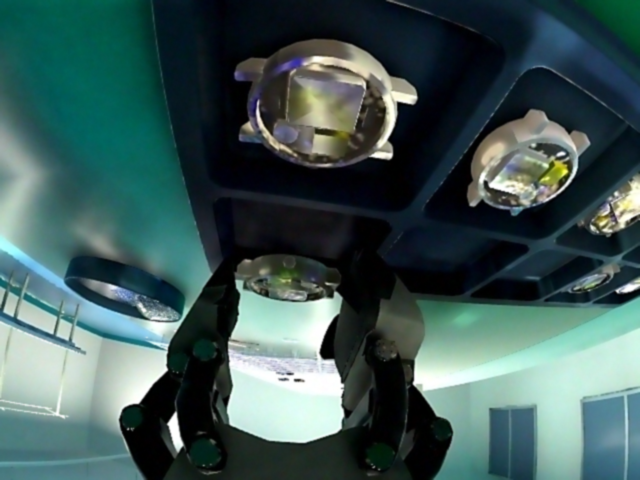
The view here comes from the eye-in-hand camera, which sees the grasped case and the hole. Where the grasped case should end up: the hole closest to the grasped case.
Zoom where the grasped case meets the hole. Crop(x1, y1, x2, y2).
crop(190, 90, 480, 380)
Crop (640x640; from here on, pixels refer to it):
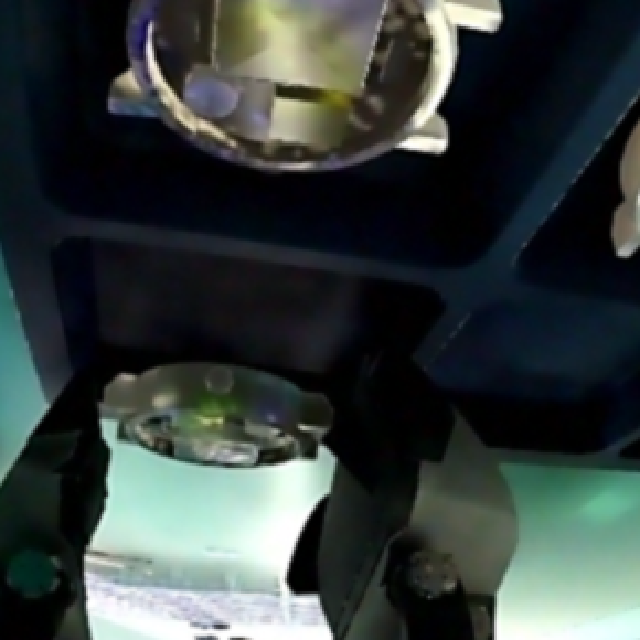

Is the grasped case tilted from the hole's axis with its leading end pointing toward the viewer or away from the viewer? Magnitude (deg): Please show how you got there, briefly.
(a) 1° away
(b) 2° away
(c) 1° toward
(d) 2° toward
If it were straight, the grasped case would be seen about 67° from end-on
It's seen about 69° from end-on
Its tail end leans 69 - 67 = 2° away from the viewer, so its leading end points toward the viewer
=> d

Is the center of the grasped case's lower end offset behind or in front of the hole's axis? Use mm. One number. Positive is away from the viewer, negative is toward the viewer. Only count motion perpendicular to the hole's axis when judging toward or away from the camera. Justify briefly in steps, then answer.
Leading end at [220, 396], hole at [232, 355]
Gap along the axis ≈ 2.3 mm
Pushed straight in, it lands at [221, 385]
Its miss has a component of 30.5 px away from the viewer
Scale that way ≈ 2.21 px/mm
Offset = 30.5 / 2.21 = 13.8 mm
=> +13.8

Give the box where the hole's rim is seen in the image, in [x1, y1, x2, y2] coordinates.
[48, 232, 456, 432]

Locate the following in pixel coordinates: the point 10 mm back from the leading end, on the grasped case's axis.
[215, 443]

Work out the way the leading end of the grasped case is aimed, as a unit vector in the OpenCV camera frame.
[0.06, -0.89, 0.45]

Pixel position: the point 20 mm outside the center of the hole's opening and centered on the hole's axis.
[222, 459]

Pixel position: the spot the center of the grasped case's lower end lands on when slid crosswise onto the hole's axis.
[231, 367]
